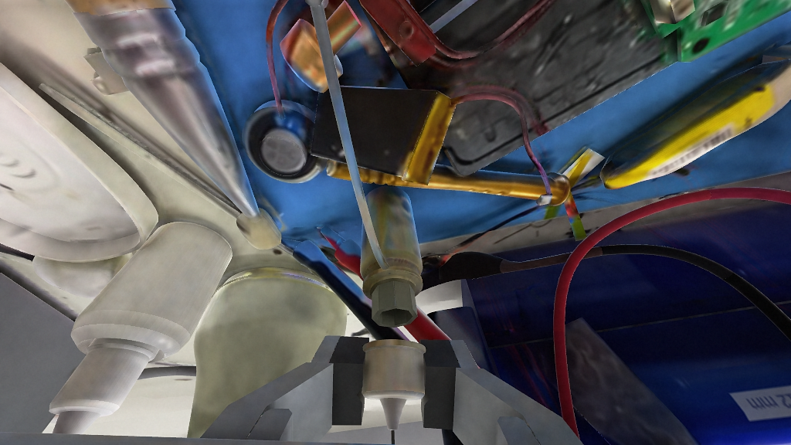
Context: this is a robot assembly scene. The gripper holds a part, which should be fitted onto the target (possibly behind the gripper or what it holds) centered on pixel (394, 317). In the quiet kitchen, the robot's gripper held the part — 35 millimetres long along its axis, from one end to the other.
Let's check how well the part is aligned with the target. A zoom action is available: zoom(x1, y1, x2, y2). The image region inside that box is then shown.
zoom(280, 225, 500, 445)
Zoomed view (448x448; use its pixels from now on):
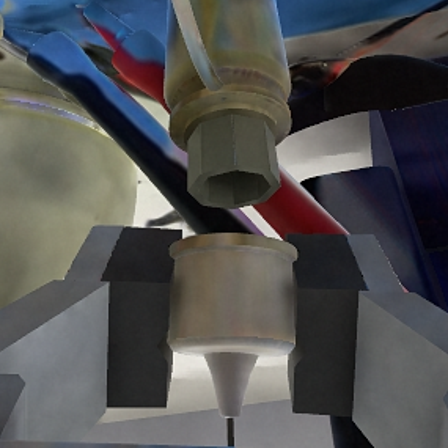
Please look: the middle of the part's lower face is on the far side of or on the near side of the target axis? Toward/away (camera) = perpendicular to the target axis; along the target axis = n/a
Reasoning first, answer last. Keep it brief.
Leading end at [233, 252], target at [234, 188]
Gap along the axis ≈ 5.3 mm
Pushed straight on, it lands at [230, 217]
Its miss has a component of 28.7 px to the far side
Scale that way ≈ 2.92 px/mm
Offset = 28.7 / 2.92 = 9.8 mm
Answer: Far side
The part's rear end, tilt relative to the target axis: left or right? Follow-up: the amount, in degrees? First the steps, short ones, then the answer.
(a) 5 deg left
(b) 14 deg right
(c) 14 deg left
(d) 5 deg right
Leading end at [233, 252]
20 mm back along its center line: [229, 424]
If it were straight, that would be at [243, 422]
The difference has a component of 14.3 px left
At about 7.99 px/mm, that's 14.3 / 7.99 = 1.8 mm
Its rear end leans asin(1.8 / 20) = 5° that way, so its leading end points right
Answer: a
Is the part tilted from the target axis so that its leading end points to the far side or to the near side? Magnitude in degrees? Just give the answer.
Near side, 6 deg
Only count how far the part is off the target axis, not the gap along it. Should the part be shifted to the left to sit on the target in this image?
No
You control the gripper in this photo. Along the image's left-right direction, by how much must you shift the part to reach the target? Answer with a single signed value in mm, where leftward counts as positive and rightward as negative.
-0.9 mm
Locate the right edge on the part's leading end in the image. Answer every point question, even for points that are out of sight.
[297, 253]
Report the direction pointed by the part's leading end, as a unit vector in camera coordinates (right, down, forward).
[0.02, -0.75, 0.66]
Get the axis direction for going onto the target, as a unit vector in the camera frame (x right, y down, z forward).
[-0.07, -0.68, 0.73]
